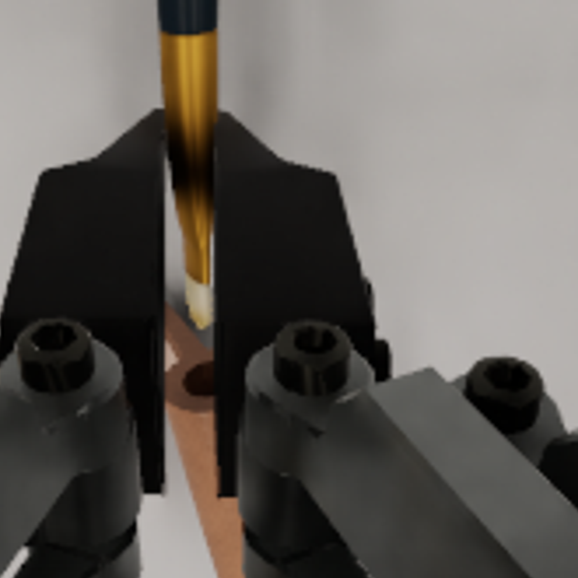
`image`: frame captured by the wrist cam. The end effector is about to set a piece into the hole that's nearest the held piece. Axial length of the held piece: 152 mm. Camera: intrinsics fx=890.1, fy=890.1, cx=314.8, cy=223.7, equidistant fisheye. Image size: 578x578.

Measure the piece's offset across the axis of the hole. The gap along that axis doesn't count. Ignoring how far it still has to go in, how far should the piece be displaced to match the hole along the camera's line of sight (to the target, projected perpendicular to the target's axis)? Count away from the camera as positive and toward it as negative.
-1.8 mm
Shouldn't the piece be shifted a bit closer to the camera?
Yes
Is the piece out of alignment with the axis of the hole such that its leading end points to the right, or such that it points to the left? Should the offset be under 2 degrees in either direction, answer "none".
left
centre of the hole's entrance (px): [210, 378]
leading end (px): [200, 327]
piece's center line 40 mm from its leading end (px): [189, 59]
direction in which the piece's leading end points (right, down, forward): [-0.02, 0.89, 0.46]
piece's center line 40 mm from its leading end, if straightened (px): [143, 66]
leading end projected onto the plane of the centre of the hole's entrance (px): [210, 371]
